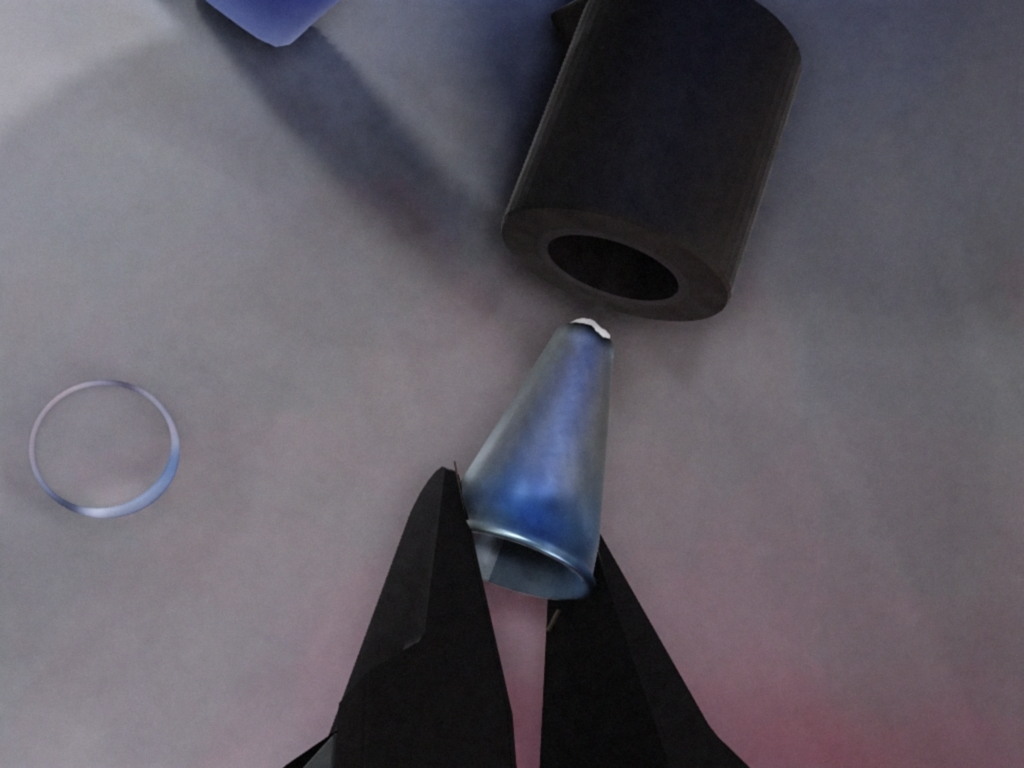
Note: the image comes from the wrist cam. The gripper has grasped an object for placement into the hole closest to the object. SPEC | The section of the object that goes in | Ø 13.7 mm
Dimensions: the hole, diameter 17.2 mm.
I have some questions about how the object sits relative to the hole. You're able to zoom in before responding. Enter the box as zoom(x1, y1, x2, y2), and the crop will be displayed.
zoom(260, 20, 800, 560)
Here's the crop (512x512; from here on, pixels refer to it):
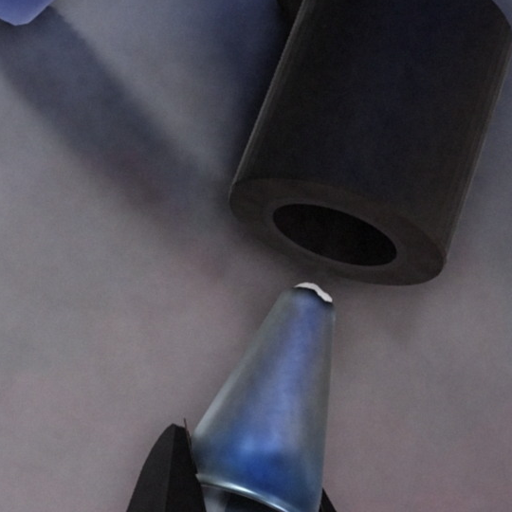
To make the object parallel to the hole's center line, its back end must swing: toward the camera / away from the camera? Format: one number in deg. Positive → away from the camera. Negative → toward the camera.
12.5
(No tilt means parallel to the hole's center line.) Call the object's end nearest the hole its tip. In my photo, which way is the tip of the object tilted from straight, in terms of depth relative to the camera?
Away from the camera
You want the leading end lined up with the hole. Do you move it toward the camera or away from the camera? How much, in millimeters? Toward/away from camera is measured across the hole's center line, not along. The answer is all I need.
5.8 mm away
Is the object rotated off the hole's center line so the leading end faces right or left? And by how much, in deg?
0.8° left
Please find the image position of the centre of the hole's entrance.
[333, 236]
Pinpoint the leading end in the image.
[313, 290]
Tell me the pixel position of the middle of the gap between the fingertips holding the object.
[227, 452]
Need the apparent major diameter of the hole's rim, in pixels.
130
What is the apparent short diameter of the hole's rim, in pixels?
48
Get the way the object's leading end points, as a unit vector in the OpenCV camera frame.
[0.31, -0.84, 0.44]
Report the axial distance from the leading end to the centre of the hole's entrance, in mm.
10.0
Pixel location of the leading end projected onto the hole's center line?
[310, 304]
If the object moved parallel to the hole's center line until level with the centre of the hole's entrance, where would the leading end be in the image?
[338, 219]
